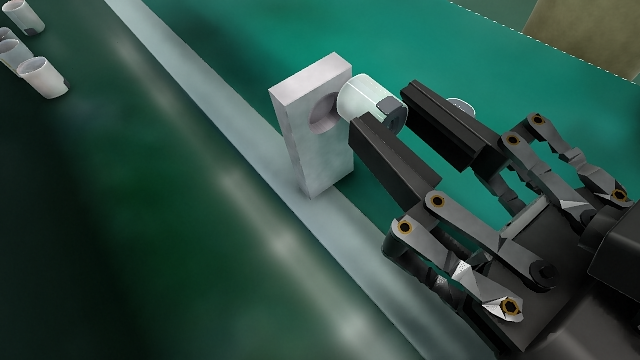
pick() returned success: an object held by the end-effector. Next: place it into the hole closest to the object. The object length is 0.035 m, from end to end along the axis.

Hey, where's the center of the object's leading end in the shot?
x=353, y=95

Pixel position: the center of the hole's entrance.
x=326, y=113

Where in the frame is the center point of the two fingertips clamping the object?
x=383, y=114

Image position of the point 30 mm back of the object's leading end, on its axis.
x=386, y=122

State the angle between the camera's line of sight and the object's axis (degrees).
56°

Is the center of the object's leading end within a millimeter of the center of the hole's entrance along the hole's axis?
Yes

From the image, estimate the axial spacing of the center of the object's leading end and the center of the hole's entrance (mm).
0 mm

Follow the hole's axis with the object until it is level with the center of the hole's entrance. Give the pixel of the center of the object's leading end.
x=352, y=95

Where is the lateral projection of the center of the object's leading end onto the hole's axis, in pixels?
x=327, y=114

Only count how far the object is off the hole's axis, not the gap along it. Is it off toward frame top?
Yes

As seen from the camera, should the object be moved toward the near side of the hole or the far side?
near

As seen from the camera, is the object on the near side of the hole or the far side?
far

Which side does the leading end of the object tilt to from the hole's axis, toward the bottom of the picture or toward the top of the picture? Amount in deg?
Down, 1°

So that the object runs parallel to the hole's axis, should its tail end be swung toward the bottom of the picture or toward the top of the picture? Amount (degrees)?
Down, 1°
